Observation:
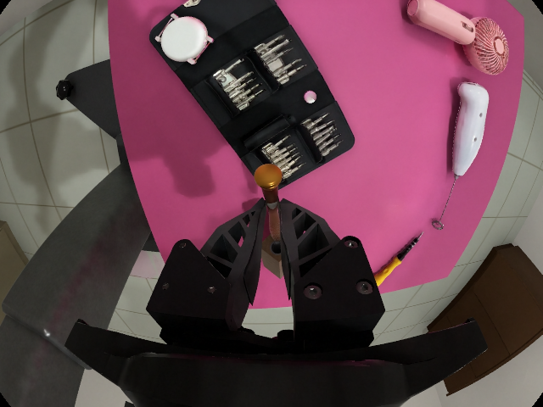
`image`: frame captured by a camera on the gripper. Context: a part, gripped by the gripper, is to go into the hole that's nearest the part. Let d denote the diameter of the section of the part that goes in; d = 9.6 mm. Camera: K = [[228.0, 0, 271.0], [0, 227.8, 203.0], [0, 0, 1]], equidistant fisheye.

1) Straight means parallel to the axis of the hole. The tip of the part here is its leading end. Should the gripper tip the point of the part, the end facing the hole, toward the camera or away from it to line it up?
Toward the camera

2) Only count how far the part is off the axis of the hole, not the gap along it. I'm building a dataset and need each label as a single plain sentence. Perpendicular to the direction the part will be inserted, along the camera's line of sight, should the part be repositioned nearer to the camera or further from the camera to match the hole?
It should be repositioned nearer to the camera.

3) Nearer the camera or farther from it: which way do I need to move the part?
Nearer the camera.
